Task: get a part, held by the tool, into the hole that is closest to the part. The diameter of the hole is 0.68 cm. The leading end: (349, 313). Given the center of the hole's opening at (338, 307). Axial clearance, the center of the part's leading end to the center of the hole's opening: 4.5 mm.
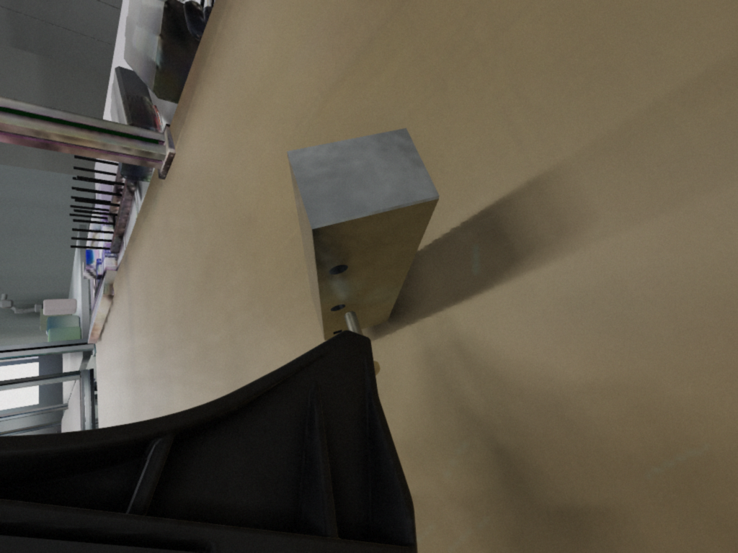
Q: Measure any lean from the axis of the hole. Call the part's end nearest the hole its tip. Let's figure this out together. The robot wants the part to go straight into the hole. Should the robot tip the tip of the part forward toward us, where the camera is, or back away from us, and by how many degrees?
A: Forward toward us, 10 degrees.
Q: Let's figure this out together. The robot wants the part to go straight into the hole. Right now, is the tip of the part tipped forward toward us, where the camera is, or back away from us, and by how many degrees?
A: Back away from us, 10 degrees.
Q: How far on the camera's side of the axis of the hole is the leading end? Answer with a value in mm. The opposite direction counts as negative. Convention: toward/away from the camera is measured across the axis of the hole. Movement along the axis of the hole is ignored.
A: 0.6
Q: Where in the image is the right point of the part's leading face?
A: (355, 311)
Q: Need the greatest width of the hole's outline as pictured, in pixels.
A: 16 px
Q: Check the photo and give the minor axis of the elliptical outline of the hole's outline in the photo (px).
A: 5 px
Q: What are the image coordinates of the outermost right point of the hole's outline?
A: (345, 305)
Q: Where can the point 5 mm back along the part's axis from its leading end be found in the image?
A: (352, 323)
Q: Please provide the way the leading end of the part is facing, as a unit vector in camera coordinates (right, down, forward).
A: [-0.32, -0.79, 0.52]
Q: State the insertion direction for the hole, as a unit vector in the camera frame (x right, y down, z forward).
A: [-0.32, -0.87, 0.36]
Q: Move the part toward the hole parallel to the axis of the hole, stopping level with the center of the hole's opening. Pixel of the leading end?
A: (346, 304)
